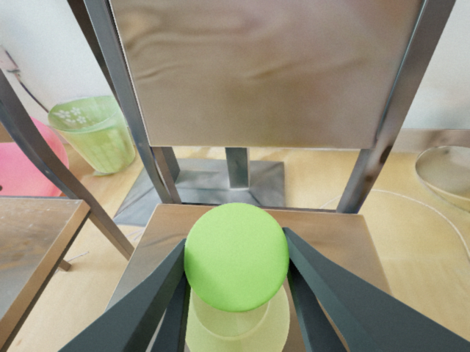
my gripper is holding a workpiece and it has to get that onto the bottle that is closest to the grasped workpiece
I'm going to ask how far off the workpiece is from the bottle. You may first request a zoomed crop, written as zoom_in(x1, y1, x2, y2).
zoom_in(120, 142, 330, 352)
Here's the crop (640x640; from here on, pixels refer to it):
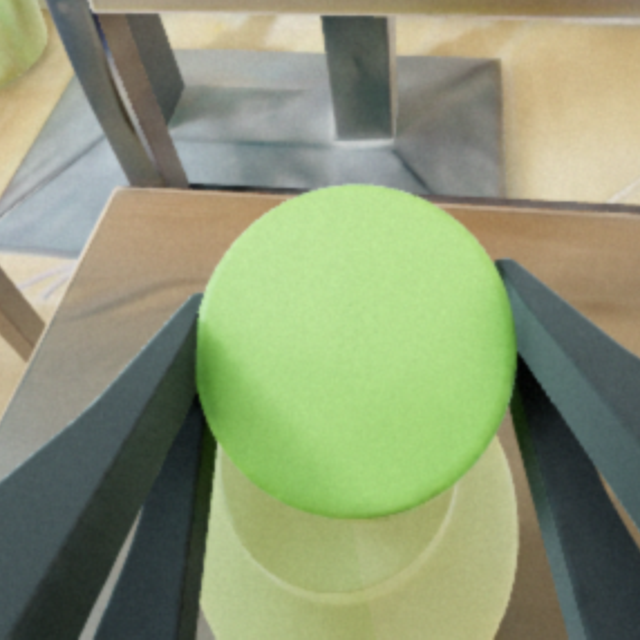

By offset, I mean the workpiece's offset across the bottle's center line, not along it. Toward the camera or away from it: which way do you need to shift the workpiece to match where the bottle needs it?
Toward

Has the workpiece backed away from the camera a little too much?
Yes

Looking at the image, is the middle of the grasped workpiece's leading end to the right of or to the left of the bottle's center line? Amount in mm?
6.9 mm right

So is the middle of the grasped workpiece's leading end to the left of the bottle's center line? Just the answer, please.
No

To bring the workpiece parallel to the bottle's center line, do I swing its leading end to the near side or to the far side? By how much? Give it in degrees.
11° to the near side

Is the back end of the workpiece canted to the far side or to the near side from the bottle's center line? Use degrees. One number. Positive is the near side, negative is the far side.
+11

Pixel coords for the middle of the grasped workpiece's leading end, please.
[360, 361]

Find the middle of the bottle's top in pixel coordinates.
[336, 445]

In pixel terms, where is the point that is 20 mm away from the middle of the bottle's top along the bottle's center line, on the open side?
[324, 401]

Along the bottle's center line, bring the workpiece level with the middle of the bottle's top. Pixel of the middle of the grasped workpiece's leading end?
[362, 377]
